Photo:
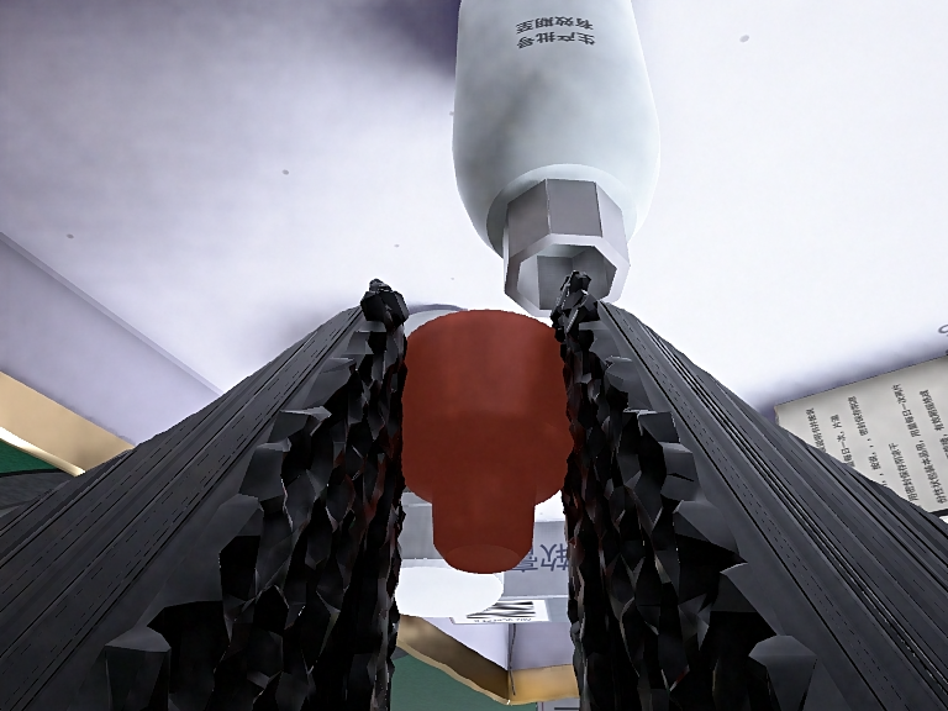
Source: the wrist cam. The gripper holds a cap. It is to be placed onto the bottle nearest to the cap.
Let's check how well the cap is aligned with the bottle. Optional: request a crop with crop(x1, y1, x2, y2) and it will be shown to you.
crop(270, 80, 830, 640)
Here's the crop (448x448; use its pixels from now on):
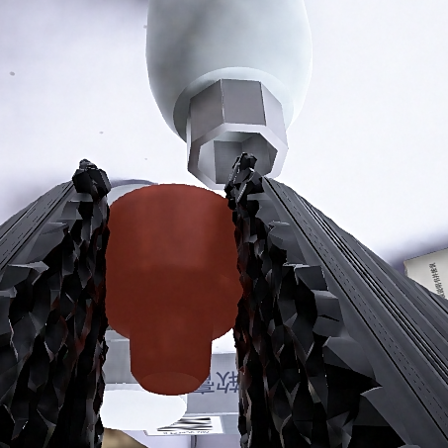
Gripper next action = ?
Move the cap 9 mm right and 1 mm towards the camera. Then push it straight on.
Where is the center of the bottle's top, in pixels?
(236, 159)
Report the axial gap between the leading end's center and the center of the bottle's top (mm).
11
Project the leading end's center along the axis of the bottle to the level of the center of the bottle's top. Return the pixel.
(173, 166)
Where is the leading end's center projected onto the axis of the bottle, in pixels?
(240, 223)
